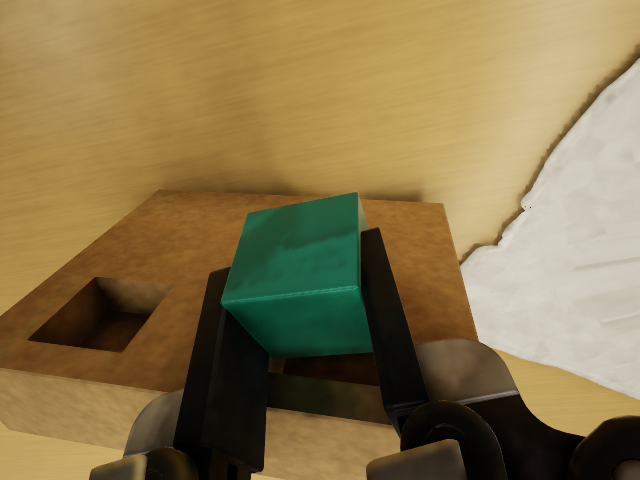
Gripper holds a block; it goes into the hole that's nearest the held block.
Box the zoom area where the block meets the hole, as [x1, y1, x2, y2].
[170, 170, 440, 440]
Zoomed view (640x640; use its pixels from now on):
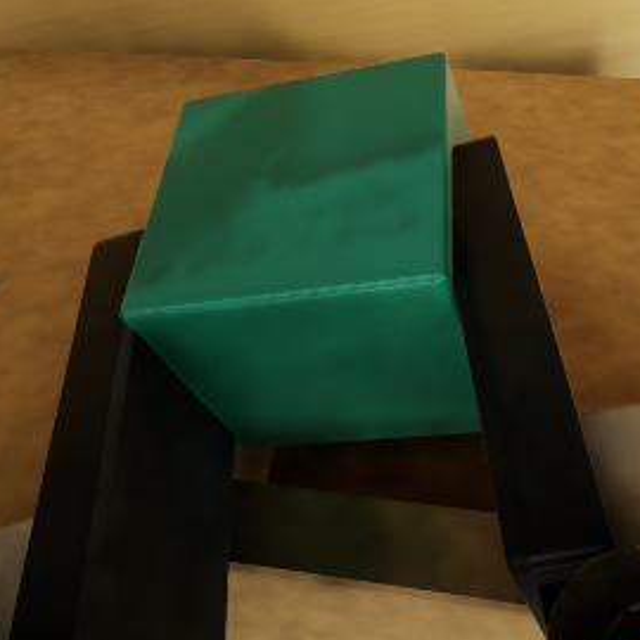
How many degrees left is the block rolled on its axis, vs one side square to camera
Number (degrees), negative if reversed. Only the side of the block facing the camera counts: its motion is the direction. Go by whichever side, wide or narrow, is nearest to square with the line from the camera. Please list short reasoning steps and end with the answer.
Across its leading end, its midline runs from (259, 340) to (501, 314)
Square to the camera, that would run from (263, 390) to (484, 266)
So it's rolled about 28° left
Answer: 28
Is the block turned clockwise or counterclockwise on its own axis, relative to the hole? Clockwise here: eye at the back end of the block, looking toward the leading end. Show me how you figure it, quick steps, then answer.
Across its leading end, its midline runs from (259, 340) to (501, 314)
Matched to the hole, that would run from (260, 334) to (501, 321)
So it's rolled about 3° counterclockwise
Answer: Counterclockwise
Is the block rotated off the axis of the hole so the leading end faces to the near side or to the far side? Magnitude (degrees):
13 degrees to the far side
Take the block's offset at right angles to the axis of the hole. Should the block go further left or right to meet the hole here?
right
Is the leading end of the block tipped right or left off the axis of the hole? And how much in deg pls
16 degrees right
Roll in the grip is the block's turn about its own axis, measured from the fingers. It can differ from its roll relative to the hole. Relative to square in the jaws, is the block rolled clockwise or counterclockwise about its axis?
Clockwise
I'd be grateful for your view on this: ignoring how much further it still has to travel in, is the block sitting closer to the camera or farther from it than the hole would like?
farther
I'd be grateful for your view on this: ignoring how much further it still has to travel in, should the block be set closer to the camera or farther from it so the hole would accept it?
closer
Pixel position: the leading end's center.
(375, 327)
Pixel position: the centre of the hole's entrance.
(384, 390)
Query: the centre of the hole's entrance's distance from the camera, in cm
10.1 cm
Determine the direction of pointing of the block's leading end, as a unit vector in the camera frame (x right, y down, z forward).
[0.30, 0.66, 0.69]
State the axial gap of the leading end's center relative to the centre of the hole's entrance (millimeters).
7.2
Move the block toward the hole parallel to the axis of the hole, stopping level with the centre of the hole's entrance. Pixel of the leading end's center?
(376, 371)
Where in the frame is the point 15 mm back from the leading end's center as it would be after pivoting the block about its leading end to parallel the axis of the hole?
(373, 224)
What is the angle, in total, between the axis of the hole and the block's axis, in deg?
20
